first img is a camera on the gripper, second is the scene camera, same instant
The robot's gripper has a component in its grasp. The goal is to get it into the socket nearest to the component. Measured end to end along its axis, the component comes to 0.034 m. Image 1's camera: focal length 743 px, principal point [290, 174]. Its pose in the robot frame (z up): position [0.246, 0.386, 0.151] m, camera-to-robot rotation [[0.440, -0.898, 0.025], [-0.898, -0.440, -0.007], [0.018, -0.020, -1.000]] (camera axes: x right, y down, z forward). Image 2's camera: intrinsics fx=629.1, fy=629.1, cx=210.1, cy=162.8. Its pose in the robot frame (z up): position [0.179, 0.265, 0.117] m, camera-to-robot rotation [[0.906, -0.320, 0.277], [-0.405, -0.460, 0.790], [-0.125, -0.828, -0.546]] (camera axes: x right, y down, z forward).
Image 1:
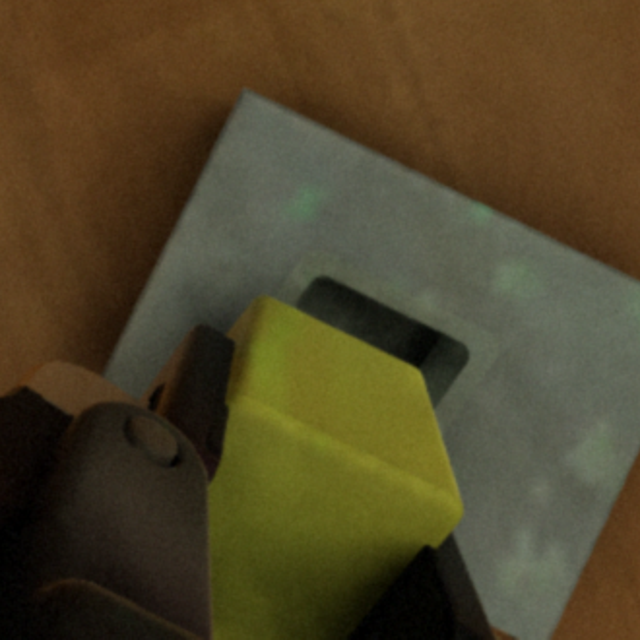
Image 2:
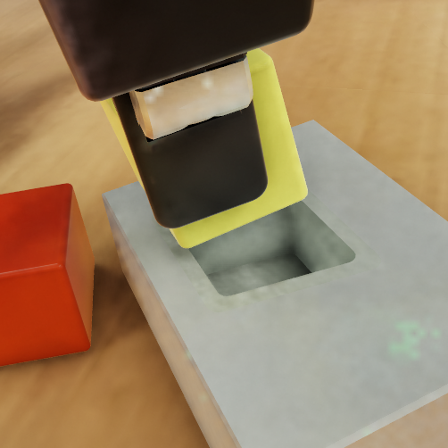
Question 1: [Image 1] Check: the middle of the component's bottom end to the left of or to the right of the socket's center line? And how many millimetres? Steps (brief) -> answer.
Leading end at [287, 399], socket at [343, 383]
Gap along the axis ≈ 9.4 mm
Pushed straight in, it lands at [286, 383]
Its miss has a component of 57.2 px to the left
Scale that way ≈ 6.0 px/mm
Offset = 57.2 / 6.0 = 9.5 mm
Answer: Left, 9.5 mm

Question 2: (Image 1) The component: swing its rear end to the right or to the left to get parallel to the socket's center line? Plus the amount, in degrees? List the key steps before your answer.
Leading end at [287, 399]
30 mm back along its center line: [276, 521]
If it were straight, that would be at [290, 474]
The difference has a component of 14.1 px to the left
At about 8.8 px/mm, that's 14.1 / 8.8 = 1.6 mm
Its rear end leans asin(1.6 / 30) = 3° that way, so its leading end points to the right
Answer: Right, 3 deg

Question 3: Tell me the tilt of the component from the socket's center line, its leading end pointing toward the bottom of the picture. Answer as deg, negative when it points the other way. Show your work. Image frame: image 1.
Leading end at [287, 399]
30 mm back along its center line: [276, 521]
If it were straight, that would be at [290, 474]
The difference has a component of 49.2 px toward the bottom of the picture
At about 8.87 px/mm, that's 49.2 / 8.87 = 5.5 mm
Its rear end leans asin(5.5 / 30) = 11° that way, so its leading end points toward the top of the picture
Answer: -11

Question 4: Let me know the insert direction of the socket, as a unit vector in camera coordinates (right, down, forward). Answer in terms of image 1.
[-0.02, 0.02, 1.00]

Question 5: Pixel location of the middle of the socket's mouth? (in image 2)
[257, 236]

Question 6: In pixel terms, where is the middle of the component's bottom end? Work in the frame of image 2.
[219, 189]

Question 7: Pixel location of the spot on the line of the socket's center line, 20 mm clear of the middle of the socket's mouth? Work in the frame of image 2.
[249, 161]

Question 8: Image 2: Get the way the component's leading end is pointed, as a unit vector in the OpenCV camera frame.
[0.28, 0.74, 0.62]

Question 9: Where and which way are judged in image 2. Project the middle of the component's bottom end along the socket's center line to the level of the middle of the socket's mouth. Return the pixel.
[223, 222]

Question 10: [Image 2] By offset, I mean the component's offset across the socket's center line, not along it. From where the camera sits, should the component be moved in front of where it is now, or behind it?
in front

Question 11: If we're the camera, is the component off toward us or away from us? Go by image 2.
away from us
